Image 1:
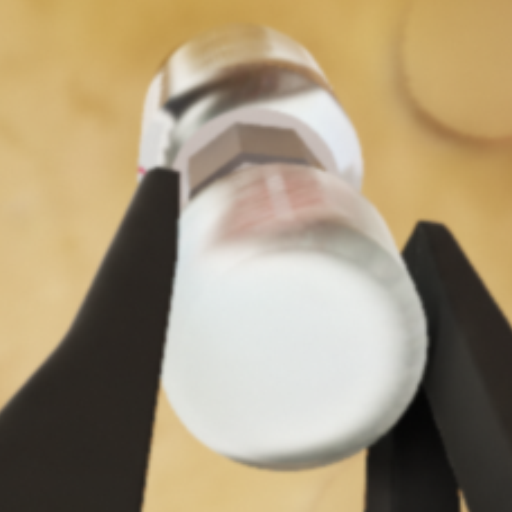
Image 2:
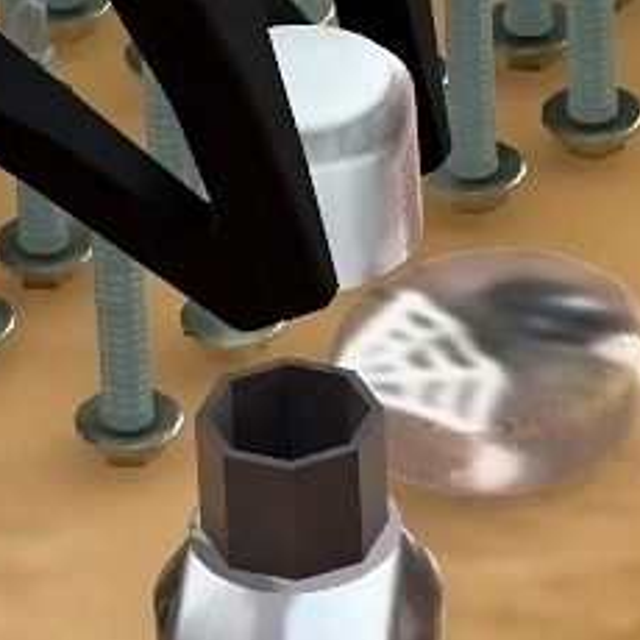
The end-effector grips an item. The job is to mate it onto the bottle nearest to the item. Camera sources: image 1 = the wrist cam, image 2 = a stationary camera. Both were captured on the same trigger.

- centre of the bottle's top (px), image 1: [262, 230]
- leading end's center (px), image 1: [277, 281]
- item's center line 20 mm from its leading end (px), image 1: [295, 355]
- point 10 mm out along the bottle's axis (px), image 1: [268, 255]
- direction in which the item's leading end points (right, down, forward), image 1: [-0.08, -0.26, 0.96]
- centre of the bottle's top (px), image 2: [289, 412]
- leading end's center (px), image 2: [304, 228]
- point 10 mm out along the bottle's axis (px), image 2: [285, 342]
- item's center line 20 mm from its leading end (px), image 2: [298, 82]
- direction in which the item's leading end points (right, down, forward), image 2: [0.02, 0.81, 0.59]
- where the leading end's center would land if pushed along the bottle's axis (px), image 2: [313, 413]
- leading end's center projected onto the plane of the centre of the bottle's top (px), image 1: [261, 209]

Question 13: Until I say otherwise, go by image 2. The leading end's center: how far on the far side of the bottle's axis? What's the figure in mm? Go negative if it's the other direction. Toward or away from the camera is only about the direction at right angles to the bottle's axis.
-1

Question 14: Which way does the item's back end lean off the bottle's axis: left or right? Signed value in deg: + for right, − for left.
0.1

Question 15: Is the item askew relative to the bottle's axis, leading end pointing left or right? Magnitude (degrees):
left, 0.1 deg

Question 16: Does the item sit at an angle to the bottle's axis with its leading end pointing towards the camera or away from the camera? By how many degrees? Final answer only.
away, 0.5 deg

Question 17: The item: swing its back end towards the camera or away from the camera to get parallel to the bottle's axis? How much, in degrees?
away, 0.5 deg

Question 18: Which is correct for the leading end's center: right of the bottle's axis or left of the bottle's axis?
right
